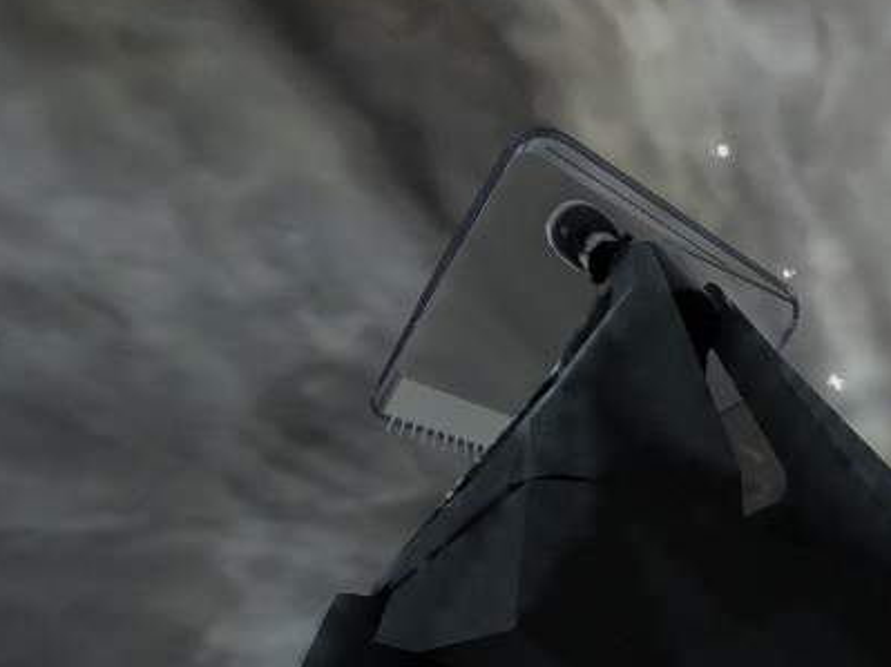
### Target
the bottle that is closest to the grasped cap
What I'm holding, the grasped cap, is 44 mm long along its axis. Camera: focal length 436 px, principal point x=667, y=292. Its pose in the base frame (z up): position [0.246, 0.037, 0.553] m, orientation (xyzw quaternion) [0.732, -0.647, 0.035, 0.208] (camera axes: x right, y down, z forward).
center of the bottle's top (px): x=609, y=261
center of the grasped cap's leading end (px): x=642, y=273
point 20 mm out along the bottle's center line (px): x=622, y=274
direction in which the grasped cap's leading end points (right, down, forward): [-0.26, -0.32, 0.91]
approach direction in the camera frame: [-0.32, -0.26, 0.91]
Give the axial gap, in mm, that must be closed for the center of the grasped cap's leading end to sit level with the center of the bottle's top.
Can't tell exactly at this size: probably 9 to 26 mm. A closer look would settle it.
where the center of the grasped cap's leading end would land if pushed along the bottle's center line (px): x=627, y=261
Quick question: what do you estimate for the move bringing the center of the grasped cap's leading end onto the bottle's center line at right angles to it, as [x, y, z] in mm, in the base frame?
[-1.0, 6.4, 0.0]
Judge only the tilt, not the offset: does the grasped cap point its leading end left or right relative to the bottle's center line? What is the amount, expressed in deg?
Unclear from this view: probably between 22.0 degrees left and 10.0 degrees right. A closer look or another angle would help.
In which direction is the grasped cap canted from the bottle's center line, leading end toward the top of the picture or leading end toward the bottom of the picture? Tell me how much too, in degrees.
Can't tell exactly from this view: probably between 12.0 degrees up and 20.0 degrees down. I'd look again from closer, or from another side.
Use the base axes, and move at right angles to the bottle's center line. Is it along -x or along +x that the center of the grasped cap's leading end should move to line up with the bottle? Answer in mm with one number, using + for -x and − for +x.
1.0
